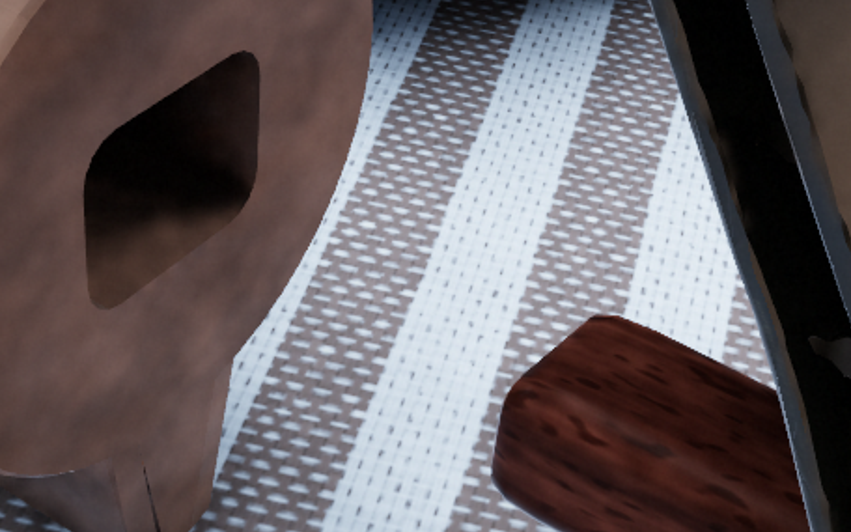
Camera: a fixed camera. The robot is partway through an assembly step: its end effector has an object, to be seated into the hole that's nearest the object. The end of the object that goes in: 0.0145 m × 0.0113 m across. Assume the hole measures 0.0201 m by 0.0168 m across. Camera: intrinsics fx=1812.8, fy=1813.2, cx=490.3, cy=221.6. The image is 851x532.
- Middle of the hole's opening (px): (176, 179)
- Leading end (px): (538, 394)
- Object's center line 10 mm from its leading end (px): (659, 456)
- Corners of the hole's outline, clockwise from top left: (81, 151), (261, 35), (256, 203), (89, 327)
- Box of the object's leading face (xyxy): [480, 307, 594, 483]
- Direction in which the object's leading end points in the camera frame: [-0.83, -0.40, 0.40]
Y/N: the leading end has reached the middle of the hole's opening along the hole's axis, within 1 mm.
No
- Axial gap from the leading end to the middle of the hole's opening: 33.3 mm
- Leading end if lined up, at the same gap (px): (538, 370)
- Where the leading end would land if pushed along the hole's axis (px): (182, 204)
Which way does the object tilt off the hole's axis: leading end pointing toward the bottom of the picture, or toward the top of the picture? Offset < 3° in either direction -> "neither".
neither
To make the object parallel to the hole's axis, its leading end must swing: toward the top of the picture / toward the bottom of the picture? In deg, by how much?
Up, 1°
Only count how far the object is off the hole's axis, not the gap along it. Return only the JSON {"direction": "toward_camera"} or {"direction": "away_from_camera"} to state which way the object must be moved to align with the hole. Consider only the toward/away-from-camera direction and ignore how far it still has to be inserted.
{"direction": "toward_camera"}
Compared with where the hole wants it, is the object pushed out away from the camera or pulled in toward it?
Pushed out
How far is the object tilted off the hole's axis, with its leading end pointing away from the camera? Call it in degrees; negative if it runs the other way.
1
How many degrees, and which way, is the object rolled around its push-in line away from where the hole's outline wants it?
7° clockwise.
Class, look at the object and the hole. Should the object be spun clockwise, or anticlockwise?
anticlockwise
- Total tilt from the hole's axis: 2°
